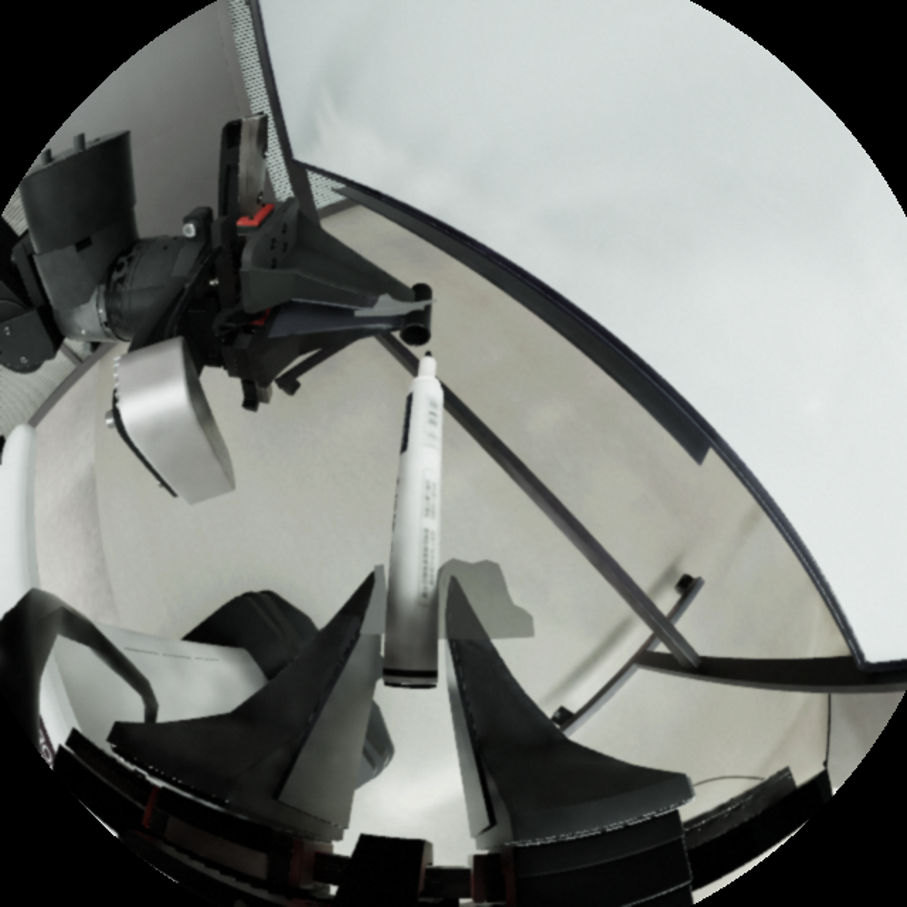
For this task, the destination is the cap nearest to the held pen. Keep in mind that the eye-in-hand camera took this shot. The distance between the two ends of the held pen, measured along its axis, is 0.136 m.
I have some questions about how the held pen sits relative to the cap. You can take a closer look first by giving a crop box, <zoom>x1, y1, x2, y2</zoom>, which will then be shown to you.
<zoom>340, 290, 490, 440</zoom>
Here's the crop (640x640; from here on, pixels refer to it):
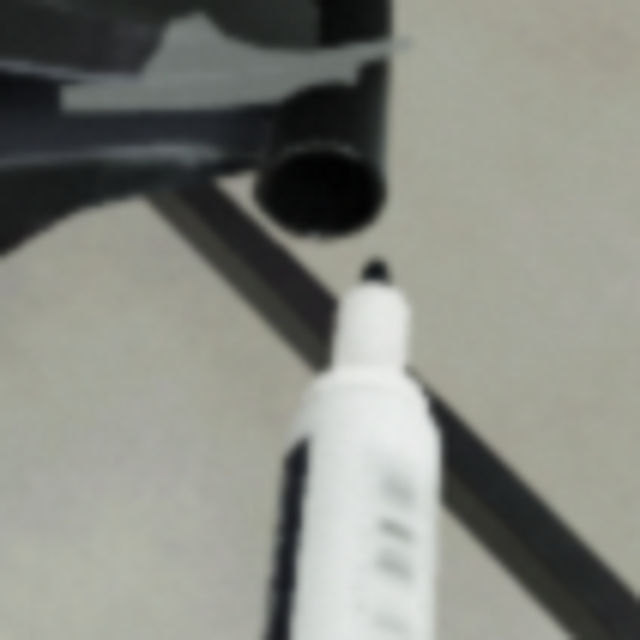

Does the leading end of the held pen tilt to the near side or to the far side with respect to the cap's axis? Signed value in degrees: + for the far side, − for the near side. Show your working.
Leading end at (377, 262)
30 mm back along its center line: (360, 463)
If it were straight, that would be at (361, 478)
The difference has a component of 14.1 px to the near side
At about 6.42 px/mm, that's 14.1 / 6.42 = 2.2 mm
Its tail end leans asin(2.2 / 30) = 4° that way, so its leading end points to the far side
Final answer: 4

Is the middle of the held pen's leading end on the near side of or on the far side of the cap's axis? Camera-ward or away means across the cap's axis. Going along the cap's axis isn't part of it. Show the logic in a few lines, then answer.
Leading end at (377, 262), cap at (320, 194)
Gap along the axis ≈ 2.8 mm
Pushed straight in, it lands at (378, 244)
Its miss has a component of 44.7 px to the far side
Scale that way ≈ 6.73 px/mm
Offset = 44.7 / 6.73 = 6.6 mm
Final answer: Far side

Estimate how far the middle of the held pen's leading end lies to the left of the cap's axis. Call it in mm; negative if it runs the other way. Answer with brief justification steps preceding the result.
Leading end at (377, 262), cap at (320, 194)
Gap along the axis ≈ 2.8 mm
Pushed straight in, it lands at (378, 244)
Its miss has a component of 62.6 px right
Scale that way ≈ 9.18 px/mm
Offset = 62.6 / 9.18 = 6.8 mm
Final answer: -6.8
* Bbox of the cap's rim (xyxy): [266, 152, 374, 234]
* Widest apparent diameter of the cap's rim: 109 px
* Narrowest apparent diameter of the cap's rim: 80 px
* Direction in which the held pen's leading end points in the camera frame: [0.00, -0.83, 0.55]
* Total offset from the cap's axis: 9.5 mm
